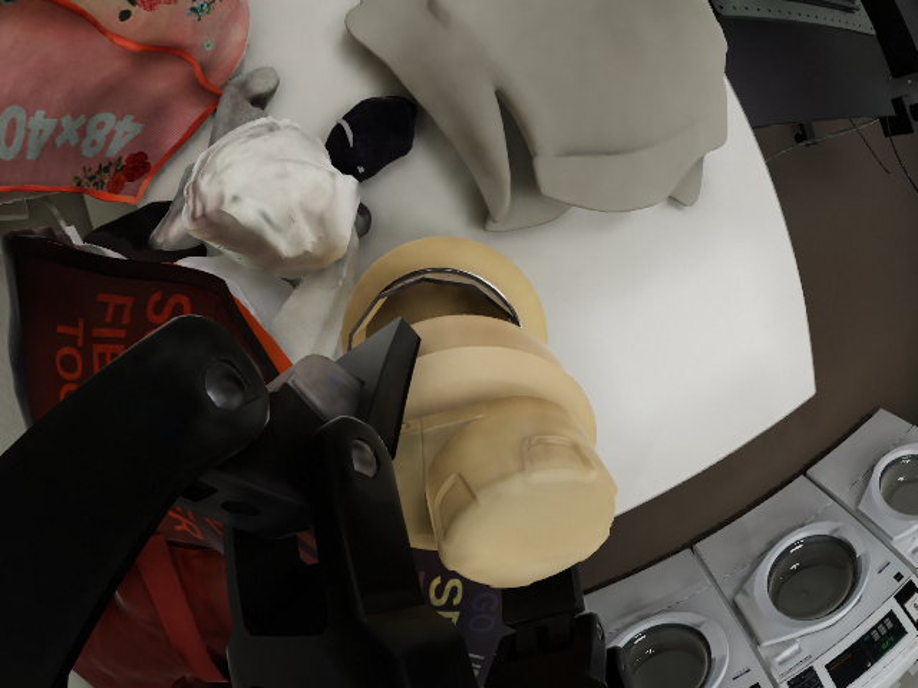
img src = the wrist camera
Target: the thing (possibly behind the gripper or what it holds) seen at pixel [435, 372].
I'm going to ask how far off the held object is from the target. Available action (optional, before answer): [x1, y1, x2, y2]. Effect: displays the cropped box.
[230, 200, 670, 640]
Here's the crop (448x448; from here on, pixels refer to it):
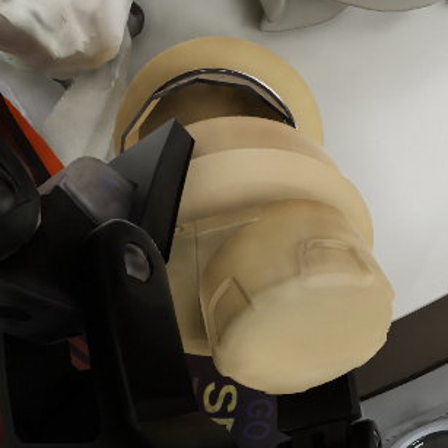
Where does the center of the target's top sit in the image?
(209, 175)
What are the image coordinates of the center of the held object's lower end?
(231, 228)
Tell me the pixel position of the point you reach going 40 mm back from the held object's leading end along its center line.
(258, 337)
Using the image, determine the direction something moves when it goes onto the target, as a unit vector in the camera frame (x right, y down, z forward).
[0.03, -0.24, 0.97]
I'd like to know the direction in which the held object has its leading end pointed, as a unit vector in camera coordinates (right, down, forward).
[-0.14, -0.41, 0.90]
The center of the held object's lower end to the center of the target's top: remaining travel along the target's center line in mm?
20.4 mm
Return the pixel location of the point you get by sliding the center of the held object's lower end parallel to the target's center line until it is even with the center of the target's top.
(233, 202)
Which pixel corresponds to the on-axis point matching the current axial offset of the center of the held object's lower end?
(203, 197)
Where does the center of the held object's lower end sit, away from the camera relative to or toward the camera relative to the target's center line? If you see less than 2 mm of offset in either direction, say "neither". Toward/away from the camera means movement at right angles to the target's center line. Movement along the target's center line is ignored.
away
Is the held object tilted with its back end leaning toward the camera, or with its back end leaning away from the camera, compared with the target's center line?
away
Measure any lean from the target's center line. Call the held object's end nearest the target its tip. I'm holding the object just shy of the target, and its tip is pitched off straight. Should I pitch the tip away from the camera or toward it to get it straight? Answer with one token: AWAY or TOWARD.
AWAY
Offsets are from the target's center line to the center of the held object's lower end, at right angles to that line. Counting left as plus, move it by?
9.1 mm
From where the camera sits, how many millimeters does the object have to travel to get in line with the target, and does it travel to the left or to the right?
9.1 mm, to the left
